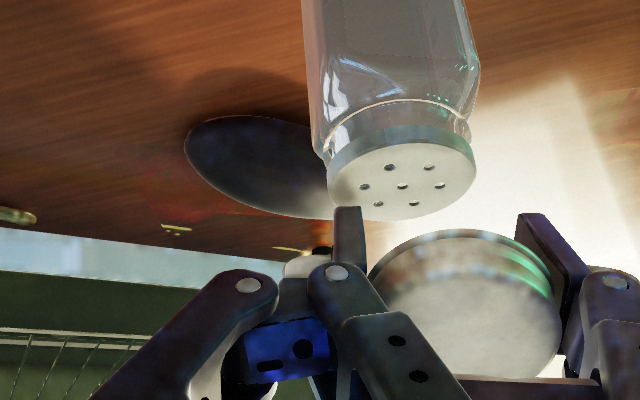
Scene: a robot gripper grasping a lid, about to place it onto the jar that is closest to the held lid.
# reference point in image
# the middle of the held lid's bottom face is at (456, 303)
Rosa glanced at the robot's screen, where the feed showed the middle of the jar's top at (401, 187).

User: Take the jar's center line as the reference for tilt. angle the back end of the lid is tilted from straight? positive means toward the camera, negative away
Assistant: +25°
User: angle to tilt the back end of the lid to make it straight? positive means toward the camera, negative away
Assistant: -25°
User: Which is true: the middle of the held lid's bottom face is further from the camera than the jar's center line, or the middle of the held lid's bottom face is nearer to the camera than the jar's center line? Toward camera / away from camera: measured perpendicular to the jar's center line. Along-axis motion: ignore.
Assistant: Nearer
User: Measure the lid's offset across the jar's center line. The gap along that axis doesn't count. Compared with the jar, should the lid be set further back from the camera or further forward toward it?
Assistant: Further back
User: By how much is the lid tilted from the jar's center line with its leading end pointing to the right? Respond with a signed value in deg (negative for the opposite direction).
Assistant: 1
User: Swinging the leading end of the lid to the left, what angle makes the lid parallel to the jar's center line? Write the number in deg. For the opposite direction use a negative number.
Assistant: 1
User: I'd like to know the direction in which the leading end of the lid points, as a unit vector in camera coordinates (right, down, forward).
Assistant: [0.02, -0.60, 0.80]
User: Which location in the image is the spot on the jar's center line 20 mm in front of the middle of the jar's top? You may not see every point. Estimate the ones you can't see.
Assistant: (414, 254)
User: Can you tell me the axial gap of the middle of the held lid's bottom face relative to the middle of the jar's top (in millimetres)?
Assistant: 35.5 mm
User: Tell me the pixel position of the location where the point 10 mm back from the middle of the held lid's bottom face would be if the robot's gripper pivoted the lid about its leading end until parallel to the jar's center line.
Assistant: (465, 345)
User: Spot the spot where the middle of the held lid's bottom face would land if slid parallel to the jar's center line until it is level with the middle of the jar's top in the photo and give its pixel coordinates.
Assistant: (428, 176)
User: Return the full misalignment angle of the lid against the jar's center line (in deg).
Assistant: 25°
